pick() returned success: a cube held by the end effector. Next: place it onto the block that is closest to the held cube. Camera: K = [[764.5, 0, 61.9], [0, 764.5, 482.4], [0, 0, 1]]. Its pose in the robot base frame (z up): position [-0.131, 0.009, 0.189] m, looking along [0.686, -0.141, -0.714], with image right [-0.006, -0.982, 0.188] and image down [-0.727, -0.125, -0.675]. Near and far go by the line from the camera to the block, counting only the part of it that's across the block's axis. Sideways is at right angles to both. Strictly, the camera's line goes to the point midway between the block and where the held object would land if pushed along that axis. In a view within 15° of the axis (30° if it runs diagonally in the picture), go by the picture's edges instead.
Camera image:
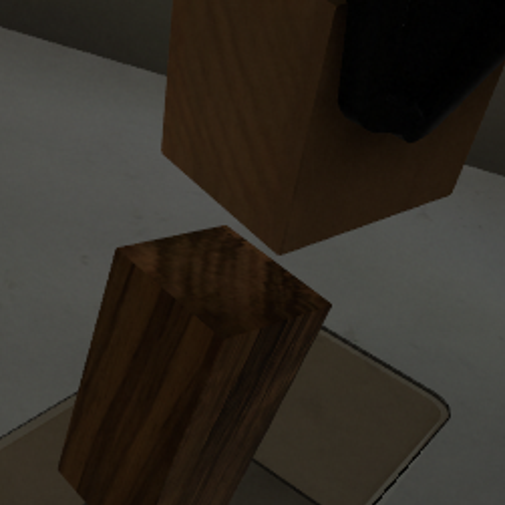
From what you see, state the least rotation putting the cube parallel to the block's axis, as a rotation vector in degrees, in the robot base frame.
[12, 5, 0]
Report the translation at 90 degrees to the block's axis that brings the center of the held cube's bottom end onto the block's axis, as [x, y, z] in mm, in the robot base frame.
[13.9, 0.1, 0.0]
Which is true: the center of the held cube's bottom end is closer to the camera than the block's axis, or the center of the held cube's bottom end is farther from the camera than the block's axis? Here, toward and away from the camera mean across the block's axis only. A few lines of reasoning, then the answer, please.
Lower end at (300, 174), block at (225, 275)
Gap along the axis ≈ 25.5 mm
Pushed straight on, it lands at (238, 320)
Its miss has a component of 37.4 px closer to the camera
Scale that way ≈ 2.89 px/mm
Offset = 37.4 / 2.89 = 12.9 mm
Answer: Closer
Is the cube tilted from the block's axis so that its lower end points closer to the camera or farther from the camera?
Farther
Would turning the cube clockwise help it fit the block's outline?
No.
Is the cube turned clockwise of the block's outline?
Yes.
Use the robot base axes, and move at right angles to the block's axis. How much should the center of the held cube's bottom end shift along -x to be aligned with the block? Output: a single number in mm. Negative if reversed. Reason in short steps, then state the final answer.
Move right ≈ -5.0 mm, along [-0.36, -0.93, 0.00]
Move farther from the camera ≈ 12.9 mm, along [0.93, -0.36, 0.00]
x: -5.0 × -0.36 + 12.9 × 0.93 = 13.8 mm
Answer: -13.8
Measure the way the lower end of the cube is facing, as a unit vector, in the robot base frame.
[0.09, -0.22, -0.97]
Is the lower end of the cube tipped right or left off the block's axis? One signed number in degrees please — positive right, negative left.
10
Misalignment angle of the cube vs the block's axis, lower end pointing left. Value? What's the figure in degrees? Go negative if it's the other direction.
-10
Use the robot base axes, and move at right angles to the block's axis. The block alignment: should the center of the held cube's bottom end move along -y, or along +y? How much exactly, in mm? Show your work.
Move right ≈ -5.0 mm, along [-0.36, -0.93, 0.00]
Move farther from the camera ≈ 12.9 mm, along [0.93, -0.36, 0.00]
y: -5.0 × -0.93 + 12.9 × -0.36 = 0.0 mm
Answer: 0.0 mm
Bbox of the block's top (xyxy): [113, 222, 335, 340]
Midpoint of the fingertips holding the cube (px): (248, 36)
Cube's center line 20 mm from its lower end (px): (335, 23)
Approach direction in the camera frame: [-0.19, 0.67, 0.71]
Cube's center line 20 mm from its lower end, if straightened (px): (365, 21)
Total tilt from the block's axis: 14°
